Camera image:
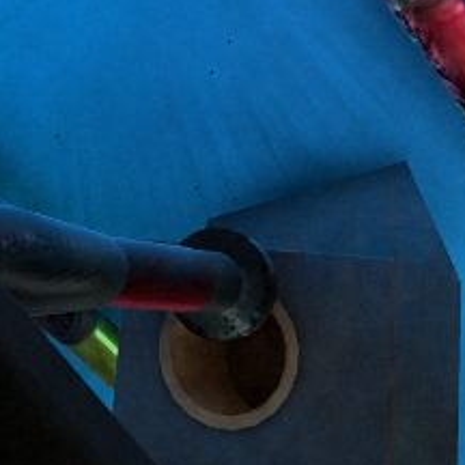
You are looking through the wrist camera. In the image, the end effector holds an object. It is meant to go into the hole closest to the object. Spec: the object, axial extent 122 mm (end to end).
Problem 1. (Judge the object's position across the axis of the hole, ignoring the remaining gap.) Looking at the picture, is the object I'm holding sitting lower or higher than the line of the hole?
higher

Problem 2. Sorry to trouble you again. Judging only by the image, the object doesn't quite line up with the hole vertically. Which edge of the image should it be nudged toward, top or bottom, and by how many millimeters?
Bottom, 9 mm

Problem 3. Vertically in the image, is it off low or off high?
High

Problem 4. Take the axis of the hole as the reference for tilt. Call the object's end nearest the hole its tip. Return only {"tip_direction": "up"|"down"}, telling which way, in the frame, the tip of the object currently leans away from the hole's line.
{"tip_direction": "up"}

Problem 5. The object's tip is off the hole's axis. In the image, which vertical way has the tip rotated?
Up
